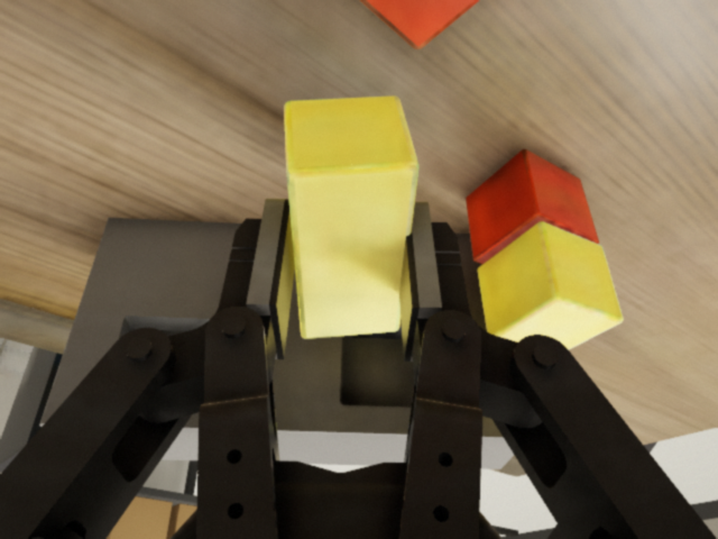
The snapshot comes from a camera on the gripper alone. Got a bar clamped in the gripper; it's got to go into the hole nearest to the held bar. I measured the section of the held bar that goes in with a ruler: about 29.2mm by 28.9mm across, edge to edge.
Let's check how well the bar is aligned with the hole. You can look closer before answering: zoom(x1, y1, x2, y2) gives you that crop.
zoom(150, 20, 540, 410)
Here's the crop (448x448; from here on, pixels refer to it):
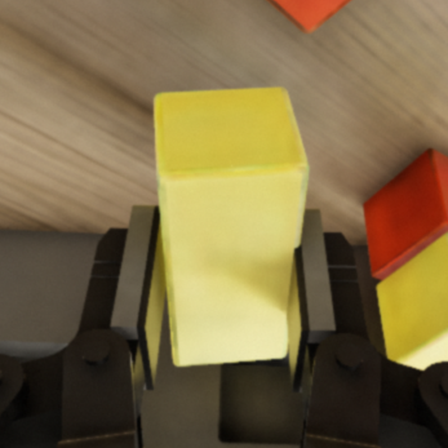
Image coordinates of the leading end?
(225, 321)
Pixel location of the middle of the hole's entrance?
(270, 395)
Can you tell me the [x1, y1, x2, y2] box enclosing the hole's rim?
[218, 349, 324, 445]
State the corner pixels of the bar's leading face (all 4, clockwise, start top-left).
(168, 285), (270, 278), (287, 360), (173, 369)
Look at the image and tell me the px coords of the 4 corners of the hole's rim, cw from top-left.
(221, 349), (318, 352), (324, 445), (218, 442)
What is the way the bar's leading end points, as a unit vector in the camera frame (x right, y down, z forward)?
[-0.02, 0.68, 0.73]
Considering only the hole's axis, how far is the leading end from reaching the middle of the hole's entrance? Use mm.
27.2 mm
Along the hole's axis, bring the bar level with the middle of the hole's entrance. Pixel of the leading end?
(222, 367)
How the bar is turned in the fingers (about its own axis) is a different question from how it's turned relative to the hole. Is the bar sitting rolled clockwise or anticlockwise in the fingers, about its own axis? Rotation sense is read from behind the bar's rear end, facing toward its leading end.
anticlockwise
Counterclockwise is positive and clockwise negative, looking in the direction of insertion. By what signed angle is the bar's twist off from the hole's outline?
+7°
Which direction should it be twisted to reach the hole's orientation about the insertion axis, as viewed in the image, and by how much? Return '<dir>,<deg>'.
clockwise,7
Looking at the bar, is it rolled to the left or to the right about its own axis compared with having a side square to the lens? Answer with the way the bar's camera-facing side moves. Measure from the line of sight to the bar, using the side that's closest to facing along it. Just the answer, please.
right
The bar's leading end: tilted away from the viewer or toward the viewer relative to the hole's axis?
toward
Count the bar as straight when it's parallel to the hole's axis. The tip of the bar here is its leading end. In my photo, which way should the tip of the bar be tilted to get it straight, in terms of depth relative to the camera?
Away from the camera
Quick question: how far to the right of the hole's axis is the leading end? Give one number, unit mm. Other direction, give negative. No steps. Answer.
-15.6
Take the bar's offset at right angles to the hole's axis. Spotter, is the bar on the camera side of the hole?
No
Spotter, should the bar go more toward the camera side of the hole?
Yes
